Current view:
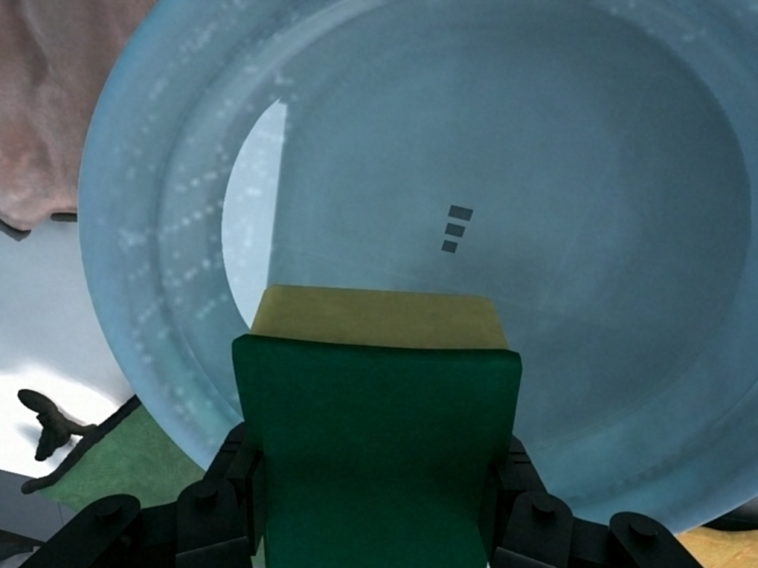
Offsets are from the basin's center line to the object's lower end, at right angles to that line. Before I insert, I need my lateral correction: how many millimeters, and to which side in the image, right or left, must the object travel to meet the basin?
23.9 mm, right
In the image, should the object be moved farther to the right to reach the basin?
Yes
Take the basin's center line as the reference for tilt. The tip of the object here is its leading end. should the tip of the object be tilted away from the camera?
no
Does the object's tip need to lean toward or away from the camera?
It needs to lean toward the camera.
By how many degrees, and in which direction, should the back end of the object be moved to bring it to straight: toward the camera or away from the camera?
4.7°, away from the camera
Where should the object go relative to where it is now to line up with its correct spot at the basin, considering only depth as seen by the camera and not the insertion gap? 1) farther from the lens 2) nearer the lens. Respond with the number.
2
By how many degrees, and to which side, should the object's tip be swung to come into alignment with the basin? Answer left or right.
5.1 degrees, right
